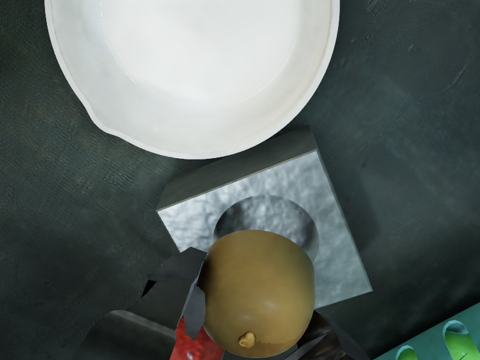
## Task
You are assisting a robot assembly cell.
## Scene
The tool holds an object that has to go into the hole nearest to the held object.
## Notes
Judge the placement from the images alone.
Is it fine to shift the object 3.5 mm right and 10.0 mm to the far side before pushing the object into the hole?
No. Swing the object's rear end 6° right and 10° to the near side, pivoting on its leading end. Then make that move, and slide it straight in.

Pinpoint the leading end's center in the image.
x=257, y=272

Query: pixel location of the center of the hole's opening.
x=264, y=243

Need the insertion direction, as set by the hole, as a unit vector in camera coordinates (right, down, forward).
[0.03, -0.42, 0.91]

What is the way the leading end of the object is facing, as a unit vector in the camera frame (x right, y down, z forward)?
[0.13, -0.56, 0.82]

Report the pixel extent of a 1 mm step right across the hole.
2.1

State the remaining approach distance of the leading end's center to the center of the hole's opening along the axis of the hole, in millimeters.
37.6 mm

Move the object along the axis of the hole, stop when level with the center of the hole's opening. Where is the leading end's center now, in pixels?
x=257, y=225

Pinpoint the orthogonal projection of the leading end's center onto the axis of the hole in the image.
x=266, y=292

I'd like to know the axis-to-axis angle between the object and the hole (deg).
12°
